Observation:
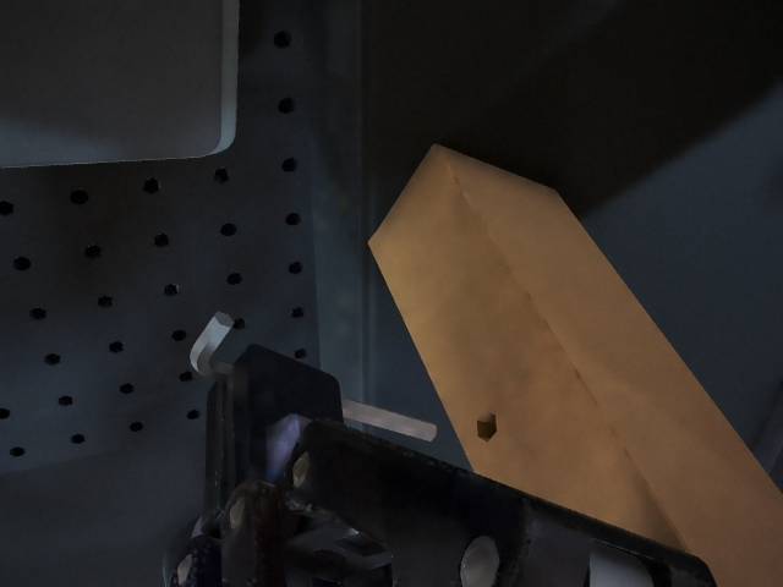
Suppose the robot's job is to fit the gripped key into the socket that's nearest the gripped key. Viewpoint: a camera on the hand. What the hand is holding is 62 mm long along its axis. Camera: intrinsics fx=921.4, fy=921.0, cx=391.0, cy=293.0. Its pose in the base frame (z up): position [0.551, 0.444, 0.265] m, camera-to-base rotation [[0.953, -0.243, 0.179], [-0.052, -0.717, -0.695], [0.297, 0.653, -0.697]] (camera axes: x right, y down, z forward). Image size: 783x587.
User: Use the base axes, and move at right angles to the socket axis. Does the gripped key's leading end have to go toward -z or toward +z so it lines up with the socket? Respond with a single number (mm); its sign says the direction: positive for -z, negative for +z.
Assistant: 1.9
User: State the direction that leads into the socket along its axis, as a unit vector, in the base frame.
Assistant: [0.82, -0.57, 0.00]
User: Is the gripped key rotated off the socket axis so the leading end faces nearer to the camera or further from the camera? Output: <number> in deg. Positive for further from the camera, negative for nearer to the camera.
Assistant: 1
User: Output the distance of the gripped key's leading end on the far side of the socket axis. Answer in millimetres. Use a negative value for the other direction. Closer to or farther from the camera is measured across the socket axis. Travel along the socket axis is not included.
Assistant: 0.7
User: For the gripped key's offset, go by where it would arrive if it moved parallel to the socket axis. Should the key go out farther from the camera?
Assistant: No
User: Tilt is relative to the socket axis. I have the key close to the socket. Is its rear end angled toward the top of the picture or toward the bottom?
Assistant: Top
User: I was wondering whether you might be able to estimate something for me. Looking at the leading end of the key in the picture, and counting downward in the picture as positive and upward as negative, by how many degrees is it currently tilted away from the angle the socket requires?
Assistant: +6°
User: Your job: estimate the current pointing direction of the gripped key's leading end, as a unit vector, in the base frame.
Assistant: [0.77, -0.64, 0.06]
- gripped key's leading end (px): x=430, y=432
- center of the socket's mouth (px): x=486, y=425
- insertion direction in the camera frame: [0.81, 0.21, 0.55]
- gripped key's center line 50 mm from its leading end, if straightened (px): x=232, y=399
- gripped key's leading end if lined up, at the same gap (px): x=435, y=416
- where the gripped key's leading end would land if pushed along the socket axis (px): x=482, y=440
